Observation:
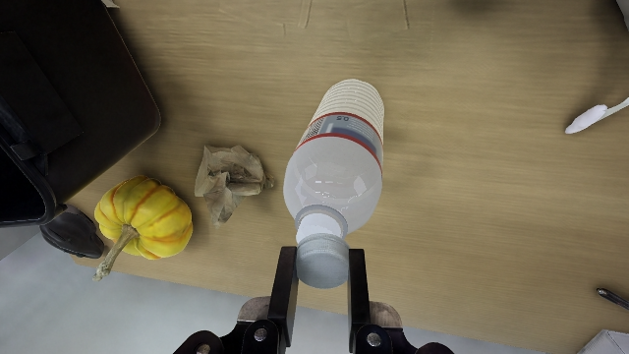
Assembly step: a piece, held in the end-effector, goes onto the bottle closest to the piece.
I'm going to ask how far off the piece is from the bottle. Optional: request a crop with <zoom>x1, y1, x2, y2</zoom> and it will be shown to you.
<zoom>280, 200, 380, 300</zoom>
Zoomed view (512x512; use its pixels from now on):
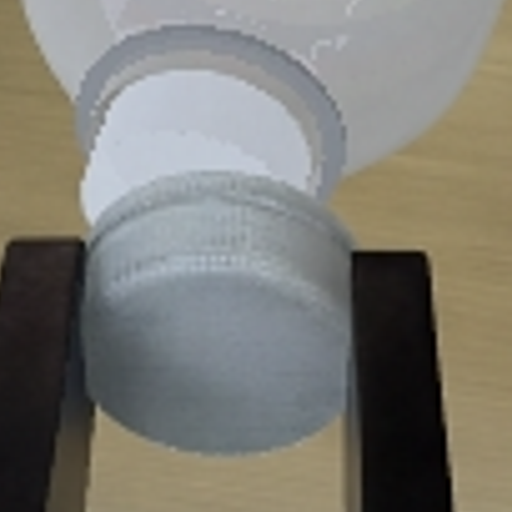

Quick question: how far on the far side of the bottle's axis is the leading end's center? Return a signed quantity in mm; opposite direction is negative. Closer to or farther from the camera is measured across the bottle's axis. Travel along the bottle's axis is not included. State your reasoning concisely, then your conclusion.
Leading end at [222, 274], bottle at [187, 213]
Gap along the axis ≈ 4.8 mm
Pushed straight on, it lands at [230, 238]
Its miss has a component of 12.8 px further from the camera
Scale that way ≈ 6.86 px/mm
Offset = 12.8 / 6.86 = 1.9 mm
Final answer: 1.9

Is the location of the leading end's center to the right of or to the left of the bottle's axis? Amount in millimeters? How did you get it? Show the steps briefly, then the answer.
Leading end at [222, 274], bottle at [187, 213]
Gap along the axis ≈ 4.8 mm
Pushed straight on, it lands at [230, 238]
Its miss has a component of 47.4 px to the right
Scale that way ≈ 9.98 px/mm
Offset = 47.4 / 9.98 = 4.7 mm
Final answer: Right, 4.7 mm
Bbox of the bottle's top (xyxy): [81, 130, 298, 290]
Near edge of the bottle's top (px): [206, 135]
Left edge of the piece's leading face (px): [80, 250]
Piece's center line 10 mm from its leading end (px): [217, 356]
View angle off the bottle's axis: 47 deg
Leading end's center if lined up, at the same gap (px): [178, 249]
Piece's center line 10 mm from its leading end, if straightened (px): [203, 356]
